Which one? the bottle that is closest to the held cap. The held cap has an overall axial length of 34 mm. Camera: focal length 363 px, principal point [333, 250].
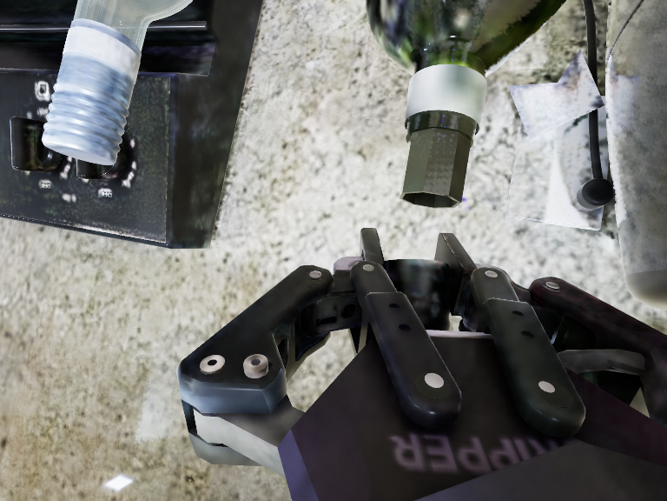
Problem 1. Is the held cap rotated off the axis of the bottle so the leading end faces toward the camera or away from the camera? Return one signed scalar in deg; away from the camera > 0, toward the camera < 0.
5

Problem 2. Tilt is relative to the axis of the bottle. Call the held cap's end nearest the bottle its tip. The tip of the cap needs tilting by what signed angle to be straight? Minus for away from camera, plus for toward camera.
+5°

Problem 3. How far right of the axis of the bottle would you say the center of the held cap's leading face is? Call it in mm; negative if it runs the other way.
-2.8

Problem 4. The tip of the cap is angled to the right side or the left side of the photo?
It is angled to the left side.

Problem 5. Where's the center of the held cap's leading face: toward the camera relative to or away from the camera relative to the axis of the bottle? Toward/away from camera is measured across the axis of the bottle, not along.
Away

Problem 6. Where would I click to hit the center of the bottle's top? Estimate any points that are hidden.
[429, 200]

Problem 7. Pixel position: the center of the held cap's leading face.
[411, 265]

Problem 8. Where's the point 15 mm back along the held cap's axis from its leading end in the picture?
[411, 300]

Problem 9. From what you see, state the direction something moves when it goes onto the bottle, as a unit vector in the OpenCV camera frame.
[0.18, -0.98, 0.08]

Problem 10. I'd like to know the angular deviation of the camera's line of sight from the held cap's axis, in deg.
80 degrees

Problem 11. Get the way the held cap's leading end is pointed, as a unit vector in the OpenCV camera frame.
[0.04, -0.98, 0.20]

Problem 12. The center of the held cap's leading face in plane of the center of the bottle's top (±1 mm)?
No

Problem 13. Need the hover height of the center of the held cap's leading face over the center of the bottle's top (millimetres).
27.1 mm

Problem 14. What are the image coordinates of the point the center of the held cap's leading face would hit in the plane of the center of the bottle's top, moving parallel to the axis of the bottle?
[421, 204]

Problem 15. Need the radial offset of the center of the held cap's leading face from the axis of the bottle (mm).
8.6 mm
